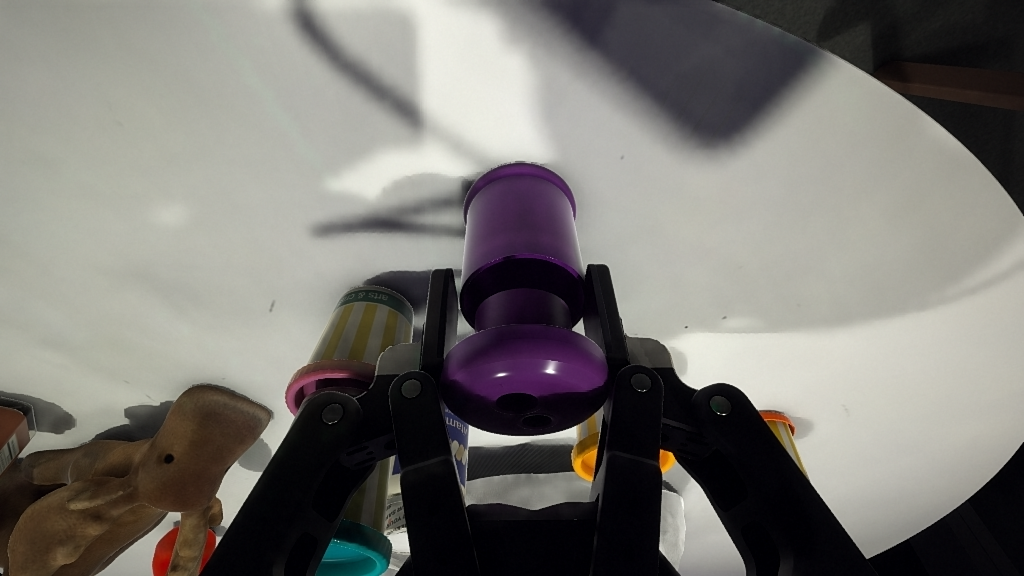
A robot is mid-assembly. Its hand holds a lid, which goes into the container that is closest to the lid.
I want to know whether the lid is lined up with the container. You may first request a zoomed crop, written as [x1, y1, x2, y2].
[410, 170, 660, 420]
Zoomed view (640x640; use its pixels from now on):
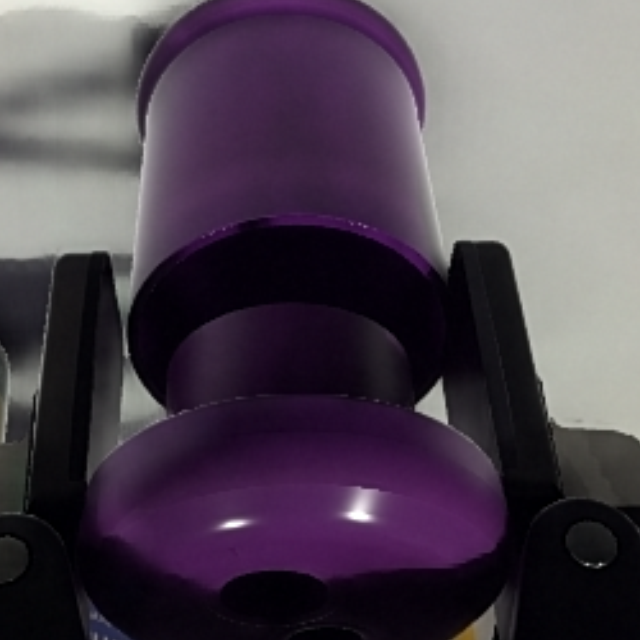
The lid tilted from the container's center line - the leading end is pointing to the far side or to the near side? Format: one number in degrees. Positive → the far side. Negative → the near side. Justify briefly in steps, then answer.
If it were straight, the lid would be seen about 47° from end-on
It's seen about 54° from end-on
Its tail end leans 54 - 47 = 7° to the far side, so its leading end points to the near side
So: -7
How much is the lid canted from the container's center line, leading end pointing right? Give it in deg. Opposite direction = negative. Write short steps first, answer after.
Leading end at x=288, y=380
30 mm back along its center line: x=296, y=617
If it were straight, that would be at x=298, y=600
The difference has a component of 2.8 px left
At about 9.83 px/mm, that's 2.8 / 9.83 = 0.3 mm
Its tail end leans asin(0.3 / 30) = 1° that way, so its leading end points right
So: 1
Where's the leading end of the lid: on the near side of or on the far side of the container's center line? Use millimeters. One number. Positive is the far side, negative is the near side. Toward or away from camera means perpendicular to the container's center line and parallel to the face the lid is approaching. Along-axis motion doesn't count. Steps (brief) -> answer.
Leading end at x=288, y=380, container at x=291, y=343
Gap along the axis ≈ 11.0 mm
Pushed straight in, it lands at x=286, y=316
Its miss has a component of 27.4 px to the near side
Scale that way ≈ 5.54 px/mm
Offset = 27.4 / 5.54 = 4.9 mm
So: -4.9
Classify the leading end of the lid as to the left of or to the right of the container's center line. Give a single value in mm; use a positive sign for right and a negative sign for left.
-0.6
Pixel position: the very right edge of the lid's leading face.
x=410, y=375
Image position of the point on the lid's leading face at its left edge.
x=167, y=384
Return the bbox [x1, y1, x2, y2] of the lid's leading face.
[167, 303, 410, 445]
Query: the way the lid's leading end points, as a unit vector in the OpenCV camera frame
[-0.01, -0.77, 0.64]
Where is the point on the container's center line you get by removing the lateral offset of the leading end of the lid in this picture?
x=294, y=407
